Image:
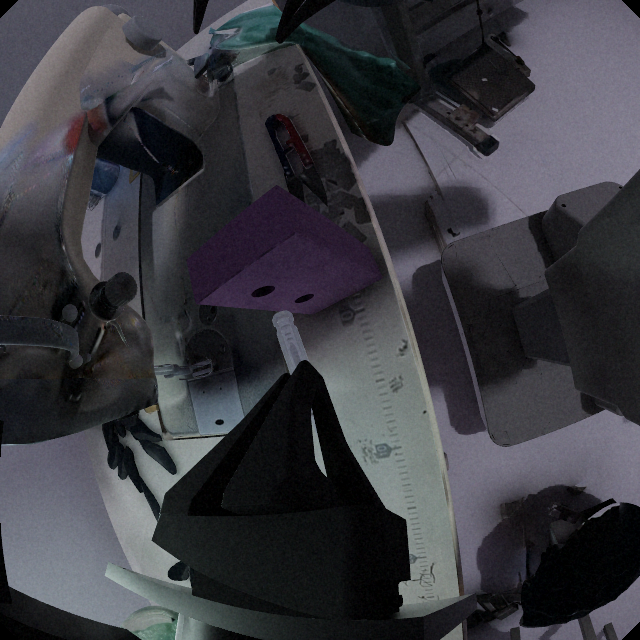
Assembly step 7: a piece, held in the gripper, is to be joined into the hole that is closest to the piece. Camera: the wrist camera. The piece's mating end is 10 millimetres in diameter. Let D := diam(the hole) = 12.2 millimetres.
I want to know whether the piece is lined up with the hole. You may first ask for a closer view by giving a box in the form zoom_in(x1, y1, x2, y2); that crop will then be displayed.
zoom_in(210, 260, 330, 380)
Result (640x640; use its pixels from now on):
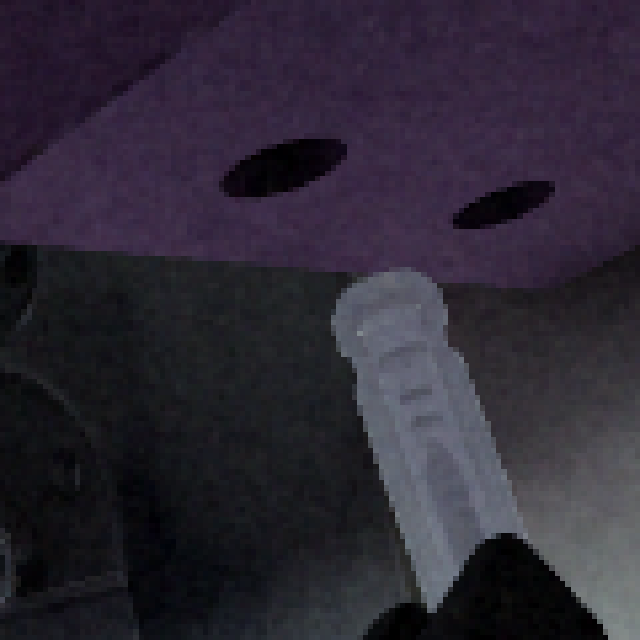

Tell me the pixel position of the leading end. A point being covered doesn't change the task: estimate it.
(377, 285)

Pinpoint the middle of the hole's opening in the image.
(284, 168)

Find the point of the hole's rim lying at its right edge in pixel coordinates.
(346, 147)

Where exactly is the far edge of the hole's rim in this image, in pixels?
(292, 190)

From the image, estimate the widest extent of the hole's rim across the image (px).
133

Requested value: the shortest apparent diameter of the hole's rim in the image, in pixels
48

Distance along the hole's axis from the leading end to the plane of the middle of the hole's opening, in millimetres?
14.1 mm

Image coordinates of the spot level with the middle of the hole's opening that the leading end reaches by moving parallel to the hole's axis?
(329, 145)

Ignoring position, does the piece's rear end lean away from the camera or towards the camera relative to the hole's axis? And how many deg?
0.2 degrees towards

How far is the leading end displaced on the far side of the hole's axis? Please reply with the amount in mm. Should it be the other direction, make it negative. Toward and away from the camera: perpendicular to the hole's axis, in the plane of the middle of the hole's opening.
-1.9

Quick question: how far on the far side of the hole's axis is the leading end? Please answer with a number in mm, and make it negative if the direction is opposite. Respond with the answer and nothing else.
-1.9

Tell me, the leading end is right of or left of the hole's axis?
Right

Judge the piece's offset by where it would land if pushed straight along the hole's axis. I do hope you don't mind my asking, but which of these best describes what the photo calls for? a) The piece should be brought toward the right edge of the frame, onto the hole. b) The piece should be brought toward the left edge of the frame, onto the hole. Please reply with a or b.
b

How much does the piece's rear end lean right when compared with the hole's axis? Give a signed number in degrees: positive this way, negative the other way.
-0.2
